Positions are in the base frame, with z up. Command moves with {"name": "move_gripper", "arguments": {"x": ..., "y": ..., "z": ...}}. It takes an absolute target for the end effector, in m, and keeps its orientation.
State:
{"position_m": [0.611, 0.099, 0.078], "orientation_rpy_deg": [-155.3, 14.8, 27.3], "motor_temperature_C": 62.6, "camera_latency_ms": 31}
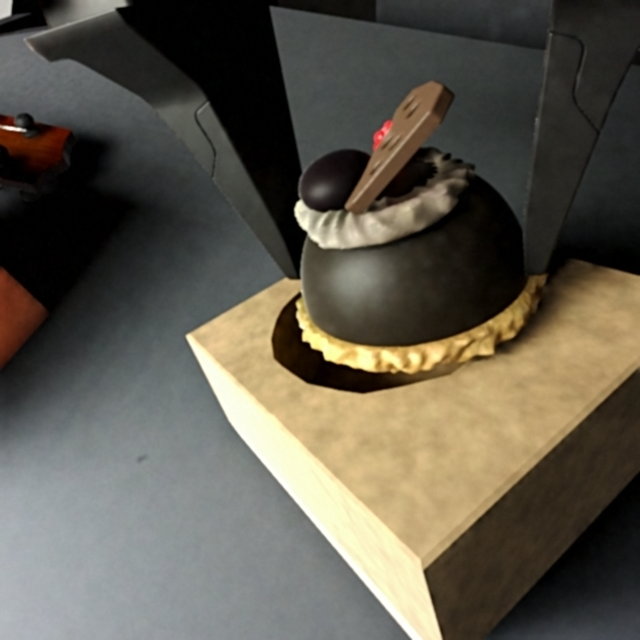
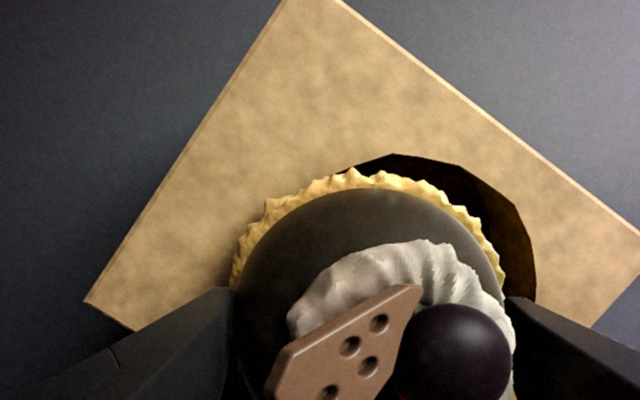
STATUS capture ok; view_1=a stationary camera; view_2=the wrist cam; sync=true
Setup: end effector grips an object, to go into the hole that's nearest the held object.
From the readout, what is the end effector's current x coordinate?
0.611 m

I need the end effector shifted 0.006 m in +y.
{"name": "move_gripper", "arguments": {"x": 0.611, "y": 0.105, "z": 0.078}}
